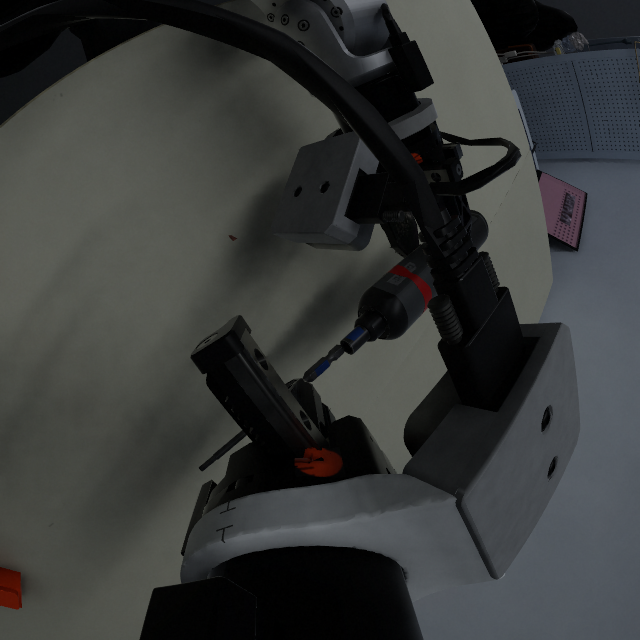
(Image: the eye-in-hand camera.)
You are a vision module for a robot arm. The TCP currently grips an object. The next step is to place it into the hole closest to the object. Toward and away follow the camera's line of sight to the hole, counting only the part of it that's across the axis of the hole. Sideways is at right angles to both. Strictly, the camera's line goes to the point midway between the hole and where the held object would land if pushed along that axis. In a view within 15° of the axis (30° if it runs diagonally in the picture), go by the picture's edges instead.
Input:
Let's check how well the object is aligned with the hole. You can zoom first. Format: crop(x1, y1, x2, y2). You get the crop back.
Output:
crop(280, 310, 380, 410)
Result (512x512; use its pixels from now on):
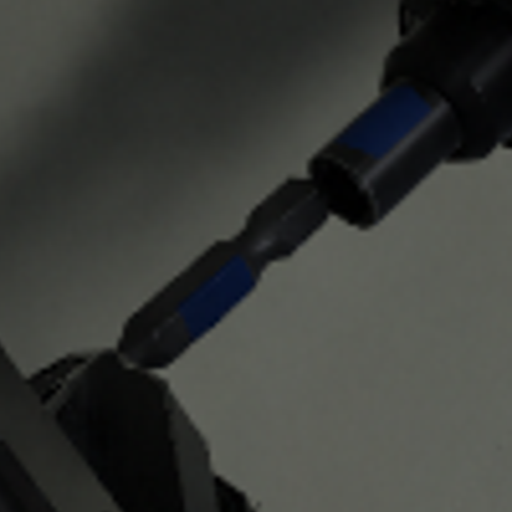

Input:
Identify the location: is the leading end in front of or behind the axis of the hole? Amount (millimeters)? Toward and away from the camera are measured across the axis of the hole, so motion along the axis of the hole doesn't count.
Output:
behind, 4.5 mm

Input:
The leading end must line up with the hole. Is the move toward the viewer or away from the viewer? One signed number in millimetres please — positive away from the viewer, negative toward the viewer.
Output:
-4.5
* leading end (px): (312,196)
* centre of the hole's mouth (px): (342,192)
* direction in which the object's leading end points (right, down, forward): [0.69, -0.56, 0.45]

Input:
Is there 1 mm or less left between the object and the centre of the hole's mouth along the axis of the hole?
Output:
yes
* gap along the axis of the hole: 0.7 mm
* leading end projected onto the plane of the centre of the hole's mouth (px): (316,193)
